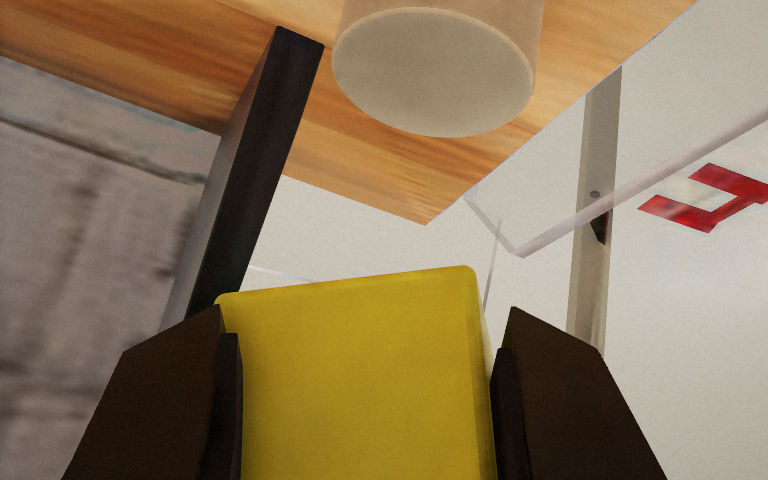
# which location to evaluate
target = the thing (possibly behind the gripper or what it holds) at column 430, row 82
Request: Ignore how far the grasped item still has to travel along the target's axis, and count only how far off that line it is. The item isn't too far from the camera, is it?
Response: Yes, it is.

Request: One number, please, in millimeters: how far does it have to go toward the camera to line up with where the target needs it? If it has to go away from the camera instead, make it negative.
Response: +2.0 mm

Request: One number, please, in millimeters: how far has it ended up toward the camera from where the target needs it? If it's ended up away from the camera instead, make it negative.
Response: -2.0 mm

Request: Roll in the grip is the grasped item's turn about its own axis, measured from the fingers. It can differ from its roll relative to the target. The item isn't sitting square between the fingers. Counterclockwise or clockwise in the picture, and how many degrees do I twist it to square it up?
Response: Clockwise, 13°

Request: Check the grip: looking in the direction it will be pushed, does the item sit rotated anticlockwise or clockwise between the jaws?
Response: It sits rotated anticlockwise between the jaws.

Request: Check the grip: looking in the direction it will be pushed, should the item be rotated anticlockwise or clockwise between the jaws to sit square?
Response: It should be rotated clockwise between the jaws.

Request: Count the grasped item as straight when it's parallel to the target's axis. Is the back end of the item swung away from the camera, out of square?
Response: No

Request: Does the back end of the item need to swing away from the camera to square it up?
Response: Yes

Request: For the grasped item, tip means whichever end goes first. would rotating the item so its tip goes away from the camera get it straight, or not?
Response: no

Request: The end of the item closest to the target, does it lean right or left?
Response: It leans left.

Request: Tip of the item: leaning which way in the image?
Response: Left

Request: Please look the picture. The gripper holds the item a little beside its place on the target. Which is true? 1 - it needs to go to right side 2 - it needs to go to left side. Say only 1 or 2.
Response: 1

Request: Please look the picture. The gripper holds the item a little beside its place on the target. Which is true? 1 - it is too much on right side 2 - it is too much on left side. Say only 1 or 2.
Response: 2
